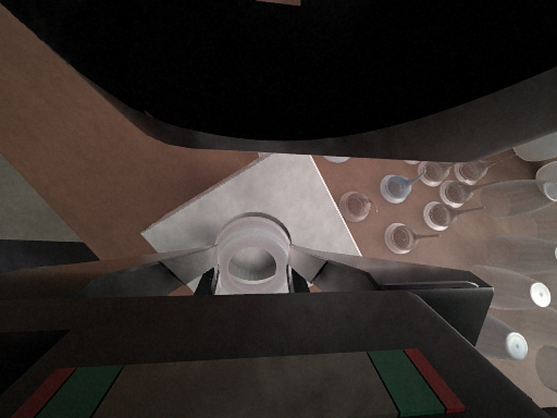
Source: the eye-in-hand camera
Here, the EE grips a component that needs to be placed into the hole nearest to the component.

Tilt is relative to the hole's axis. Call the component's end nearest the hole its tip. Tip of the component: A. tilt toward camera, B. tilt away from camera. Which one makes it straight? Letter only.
A
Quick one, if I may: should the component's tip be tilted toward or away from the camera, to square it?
Toward
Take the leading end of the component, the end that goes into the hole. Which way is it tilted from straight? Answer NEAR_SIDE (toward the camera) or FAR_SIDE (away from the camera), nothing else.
FAR_SIDE
